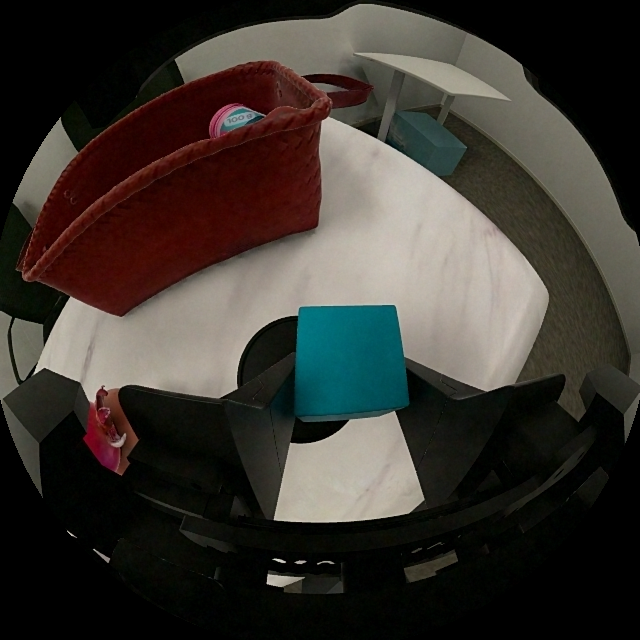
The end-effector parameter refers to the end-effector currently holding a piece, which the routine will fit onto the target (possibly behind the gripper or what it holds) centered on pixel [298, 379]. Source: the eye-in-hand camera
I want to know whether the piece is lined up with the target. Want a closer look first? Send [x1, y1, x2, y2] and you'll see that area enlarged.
[150, 290, 450, 590]
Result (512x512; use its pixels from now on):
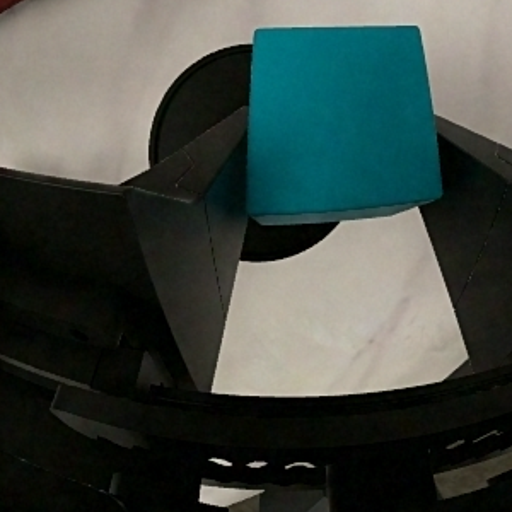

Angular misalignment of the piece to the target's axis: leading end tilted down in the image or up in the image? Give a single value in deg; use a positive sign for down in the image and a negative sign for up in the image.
15.7

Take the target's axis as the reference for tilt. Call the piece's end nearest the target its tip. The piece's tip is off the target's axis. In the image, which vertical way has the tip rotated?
Down

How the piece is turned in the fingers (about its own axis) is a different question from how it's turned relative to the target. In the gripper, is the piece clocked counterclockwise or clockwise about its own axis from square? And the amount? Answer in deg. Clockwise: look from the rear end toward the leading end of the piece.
0.1 deg clockwise

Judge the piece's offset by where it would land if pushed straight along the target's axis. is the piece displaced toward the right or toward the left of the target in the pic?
toward the right

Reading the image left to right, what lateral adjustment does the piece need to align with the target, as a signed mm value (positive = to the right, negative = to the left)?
-25 mm
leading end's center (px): (327, 154)
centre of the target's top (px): (253, 152)
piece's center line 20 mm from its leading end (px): (336, 135)
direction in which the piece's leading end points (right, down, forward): [-0.03, 0.48, 0.87]

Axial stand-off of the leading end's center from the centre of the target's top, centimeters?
Hard to tell when looking along the axis: probably 2.3 to 3.9 cm. A look from the side would help.
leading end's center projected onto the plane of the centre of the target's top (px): (317, 151)
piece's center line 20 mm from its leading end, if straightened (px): (335, 156)
